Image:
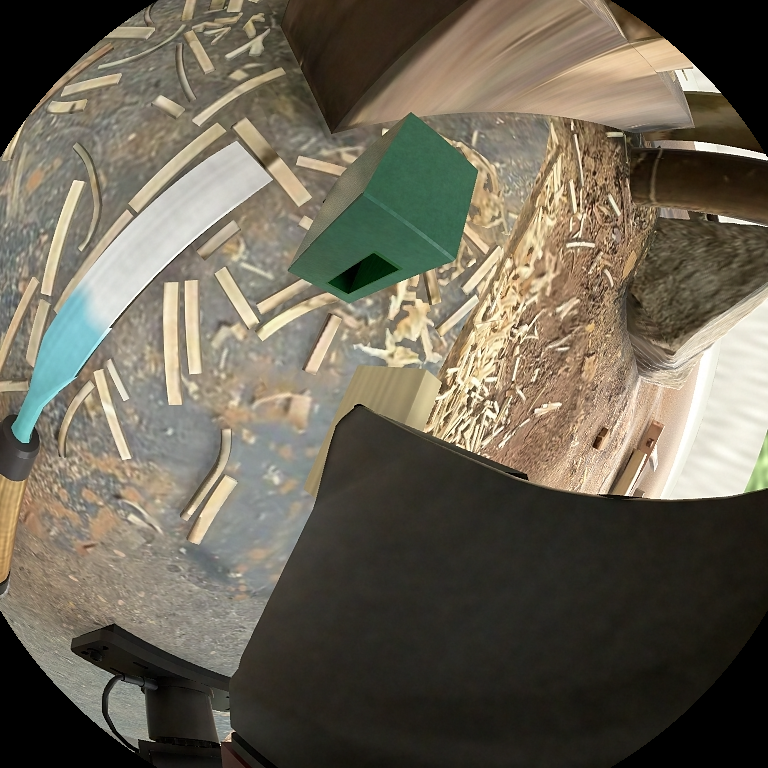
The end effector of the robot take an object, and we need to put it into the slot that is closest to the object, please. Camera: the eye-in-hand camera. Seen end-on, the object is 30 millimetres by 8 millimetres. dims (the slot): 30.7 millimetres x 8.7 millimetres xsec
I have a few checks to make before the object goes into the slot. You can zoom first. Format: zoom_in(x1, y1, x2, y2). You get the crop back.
zoom_in(280, 240, 570, 530)
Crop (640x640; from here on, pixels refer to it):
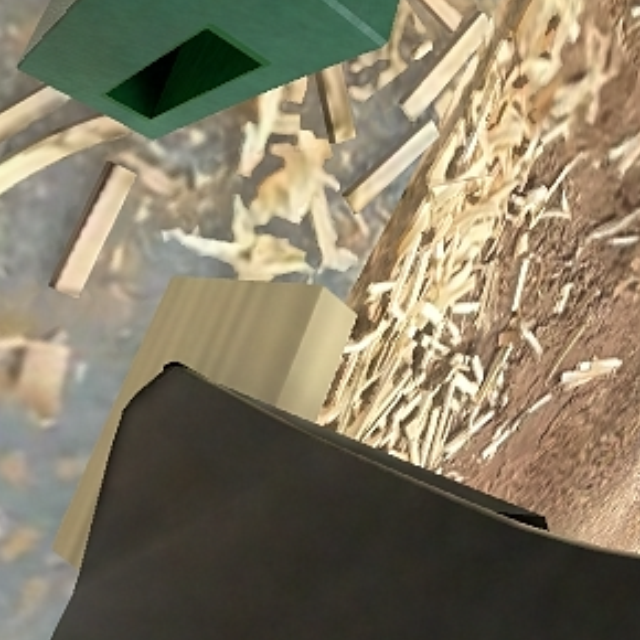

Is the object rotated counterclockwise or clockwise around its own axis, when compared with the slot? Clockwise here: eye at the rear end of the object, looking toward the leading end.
clockwise

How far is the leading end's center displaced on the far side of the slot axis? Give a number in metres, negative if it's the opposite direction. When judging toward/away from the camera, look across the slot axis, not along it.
+0.0051

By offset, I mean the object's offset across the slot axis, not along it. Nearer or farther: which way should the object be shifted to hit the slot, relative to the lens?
Nearer

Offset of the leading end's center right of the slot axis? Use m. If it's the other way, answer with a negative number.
+0.0204

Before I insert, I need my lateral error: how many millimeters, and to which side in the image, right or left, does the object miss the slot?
20.4 mm, right

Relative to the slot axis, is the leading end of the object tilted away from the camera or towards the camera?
away

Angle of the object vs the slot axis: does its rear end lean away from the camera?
no

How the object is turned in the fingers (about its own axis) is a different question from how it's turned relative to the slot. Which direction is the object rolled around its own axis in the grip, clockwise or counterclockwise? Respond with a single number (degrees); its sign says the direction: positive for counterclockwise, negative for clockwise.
-7.5

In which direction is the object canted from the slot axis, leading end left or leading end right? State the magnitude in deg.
5.5° right

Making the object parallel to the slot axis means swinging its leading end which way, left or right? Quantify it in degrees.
5.5° left
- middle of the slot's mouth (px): (174, 80)
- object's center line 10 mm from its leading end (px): (228, 359)
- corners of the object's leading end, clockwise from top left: (171, 275), (323, 283), (359, 314), (207, 299)
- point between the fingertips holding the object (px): (227, 385)
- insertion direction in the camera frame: [0.31, -0.94, 0.17]
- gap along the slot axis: 0.0235 m
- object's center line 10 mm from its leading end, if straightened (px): (234, 362)
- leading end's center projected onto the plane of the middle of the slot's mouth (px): (304, 143)
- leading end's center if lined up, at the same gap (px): (113, 234)
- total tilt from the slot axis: 6.7°
